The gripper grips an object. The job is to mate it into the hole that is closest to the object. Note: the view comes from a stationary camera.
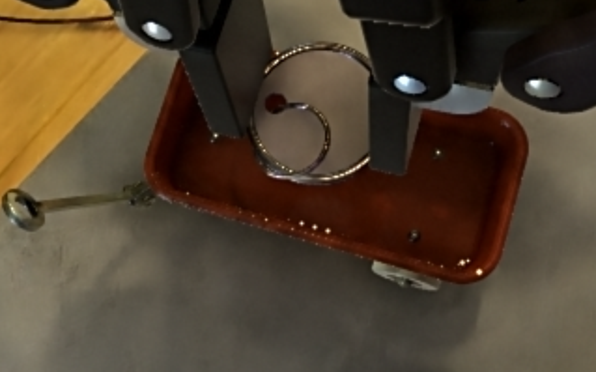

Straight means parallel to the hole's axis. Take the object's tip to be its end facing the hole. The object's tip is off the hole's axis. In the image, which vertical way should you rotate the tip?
Up
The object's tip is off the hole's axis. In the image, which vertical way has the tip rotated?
Down
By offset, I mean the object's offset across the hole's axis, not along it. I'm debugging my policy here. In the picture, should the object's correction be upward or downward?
Upward
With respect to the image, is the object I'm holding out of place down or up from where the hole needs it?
down
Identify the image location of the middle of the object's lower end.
[314, 116]
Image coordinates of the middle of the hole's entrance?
[333, 154]
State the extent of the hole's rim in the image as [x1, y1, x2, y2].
[146, 37, 525, 280]
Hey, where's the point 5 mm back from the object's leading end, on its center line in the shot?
[313, 105]
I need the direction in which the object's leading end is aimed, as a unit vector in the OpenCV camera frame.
[0.12, 0.29, 0.95]
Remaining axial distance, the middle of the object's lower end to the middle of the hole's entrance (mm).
Hard to tell from nearly end-on: roughly 56 to 81 mm. A look from the side would help.
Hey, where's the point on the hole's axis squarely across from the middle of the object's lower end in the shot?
[336, 82]
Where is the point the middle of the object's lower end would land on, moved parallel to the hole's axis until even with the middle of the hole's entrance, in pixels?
[317, 179]
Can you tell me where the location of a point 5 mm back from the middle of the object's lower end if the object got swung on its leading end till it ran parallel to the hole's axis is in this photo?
[314, 108]
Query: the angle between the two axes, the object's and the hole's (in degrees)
8
